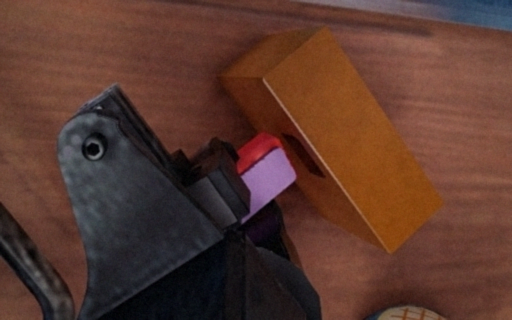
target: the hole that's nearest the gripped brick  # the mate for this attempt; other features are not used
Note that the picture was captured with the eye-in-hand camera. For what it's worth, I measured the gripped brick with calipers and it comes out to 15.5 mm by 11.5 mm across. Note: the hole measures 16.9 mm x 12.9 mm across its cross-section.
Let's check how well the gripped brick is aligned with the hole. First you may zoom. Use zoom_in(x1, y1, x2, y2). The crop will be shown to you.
zoom_in(240, 80, 350, 190)
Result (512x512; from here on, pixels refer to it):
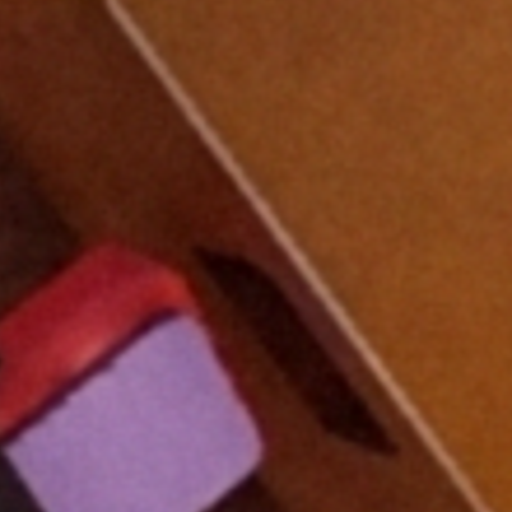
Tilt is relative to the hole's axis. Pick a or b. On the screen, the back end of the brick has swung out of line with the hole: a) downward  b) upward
b
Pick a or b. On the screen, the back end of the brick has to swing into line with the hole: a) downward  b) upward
a
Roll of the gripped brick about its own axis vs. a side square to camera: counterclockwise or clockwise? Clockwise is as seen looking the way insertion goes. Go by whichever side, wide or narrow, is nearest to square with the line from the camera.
Clockwise
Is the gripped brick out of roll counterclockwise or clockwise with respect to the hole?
Clockwise
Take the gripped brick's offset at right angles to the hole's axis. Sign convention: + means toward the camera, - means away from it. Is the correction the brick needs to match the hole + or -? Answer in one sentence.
The correction is +.
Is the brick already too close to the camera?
No
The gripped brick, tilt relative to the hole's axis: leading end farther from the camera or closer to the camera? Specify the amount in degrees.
Farther, 5 degrees
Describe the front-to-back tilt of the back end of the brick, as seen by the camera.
Leaning toward the camera
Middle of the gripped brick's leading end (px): (198, 347)
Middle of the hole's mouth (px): (296, 352)
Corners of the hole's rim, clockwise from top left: (187, 243), (261, 263), (409, 464), (328, 433)
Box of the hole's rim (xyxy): [187, 243, 409, 464]
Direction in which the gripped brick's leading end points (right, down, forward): [0.76, -0.61, 0.24]
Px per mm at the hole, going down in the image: 15.3
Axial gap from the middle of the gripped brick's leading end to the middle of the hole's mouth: 4 mm
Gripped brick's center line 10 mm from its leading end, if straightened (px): (86, 443)
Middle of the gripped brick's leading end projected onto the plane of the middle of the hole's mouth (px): (238, 312)
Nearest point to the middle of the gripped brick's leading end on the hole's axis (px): (255, 388)
